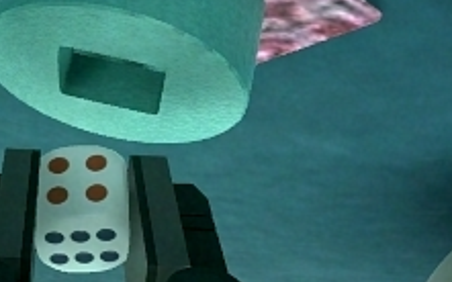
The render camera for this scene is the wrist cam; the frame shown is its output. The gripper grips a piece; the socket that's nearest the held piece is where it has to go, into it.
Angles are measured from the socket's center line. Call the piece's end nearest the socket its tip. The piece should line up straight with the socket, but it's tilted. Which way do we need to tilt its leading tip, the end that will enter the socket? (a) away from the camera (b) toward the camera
b
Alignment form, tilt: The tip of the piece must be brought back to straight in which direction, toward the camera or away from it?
The tip must be brought back 20° toward the camera.
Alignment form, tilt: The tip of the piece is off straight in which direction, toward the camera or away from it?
The tip is off straight by 20° away from the camera.
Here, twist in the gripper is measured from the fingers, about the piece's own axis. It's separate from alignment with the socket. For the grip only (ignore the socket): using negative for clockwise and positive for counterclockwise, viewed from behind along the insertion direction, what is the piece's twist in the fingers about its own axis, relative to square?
10°
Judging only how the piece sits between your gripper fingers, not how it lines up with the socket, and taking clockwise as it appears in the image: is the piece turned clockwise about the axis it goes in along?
No
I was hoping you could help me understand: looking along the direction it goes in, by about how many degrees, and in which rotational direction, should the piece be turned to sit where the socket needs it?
9° clockwise
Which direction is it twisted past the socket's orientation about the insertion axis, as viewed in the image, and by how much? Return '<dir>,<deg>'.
counterclockwise,9
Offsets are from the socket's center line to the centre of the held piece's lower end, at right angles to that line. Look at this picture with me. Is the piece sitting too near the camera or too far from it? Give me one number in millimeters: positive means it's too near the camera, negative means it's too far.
+2 mm
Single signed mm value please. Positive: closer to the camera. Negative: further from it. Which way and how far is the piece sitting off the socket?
2
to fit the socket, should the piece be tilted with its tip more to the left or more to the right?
right
